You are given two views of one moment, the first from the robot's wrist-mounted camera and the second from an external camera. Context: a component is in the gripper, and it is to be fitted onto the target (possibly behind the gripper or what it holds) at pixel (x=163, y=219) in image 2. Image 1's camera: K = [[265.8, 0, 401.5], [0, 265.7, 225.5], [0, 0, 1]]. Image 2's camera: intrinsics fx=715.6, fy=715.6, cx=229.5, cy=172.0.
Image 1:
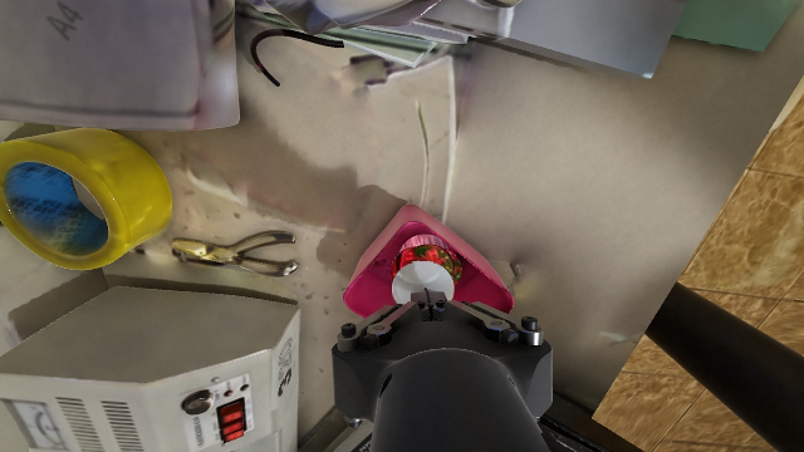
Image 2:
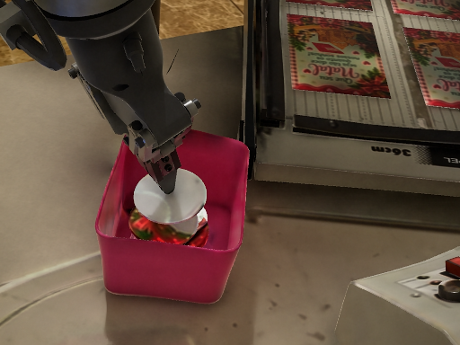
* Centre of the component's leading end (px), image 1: (422, 289)
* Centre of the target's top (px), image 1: (427, 270)
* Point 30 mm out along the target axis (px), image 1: (430, 288)
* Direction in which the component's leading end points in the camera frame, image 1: [0.02, -0.25, 0.97]
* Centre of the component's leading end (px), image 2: (170, 196)
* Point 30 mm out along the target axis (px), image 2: (165, 190)
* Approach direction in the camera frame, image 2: [-0.10, 0.75, 0.66]
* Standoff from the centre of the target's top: 30.0 mm
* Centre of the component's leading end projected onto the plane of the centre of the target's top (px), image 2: (168, 225)
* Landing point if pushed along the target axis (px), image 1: (420, 270)
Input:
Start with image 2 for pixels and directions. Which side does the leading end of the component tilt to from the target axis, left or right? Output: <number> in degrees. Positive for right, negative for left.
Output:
5
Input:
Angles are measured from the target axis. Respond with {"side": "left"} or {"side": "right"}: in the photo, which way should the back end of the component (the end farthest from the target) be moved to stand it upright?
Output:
{"side": "right"}
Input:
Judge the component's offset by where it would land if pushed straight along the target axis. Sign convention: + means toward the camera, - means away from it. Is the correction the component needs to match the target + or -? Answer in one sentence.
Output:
The correction is -.
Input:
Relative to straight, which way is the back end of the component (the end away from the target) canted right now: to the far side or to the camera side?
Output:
Camera side
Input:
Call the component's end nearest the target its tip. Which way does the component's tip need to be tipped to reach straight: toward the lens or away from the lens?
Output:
Toward the lens, by 6°.
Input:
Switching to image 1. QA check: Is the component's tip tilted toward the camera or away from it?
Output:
The tip is tilted 8° away from the camera.
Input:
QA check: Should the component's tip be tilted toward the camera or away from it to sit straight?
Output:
The tip should be tilted 8° toward the camera.
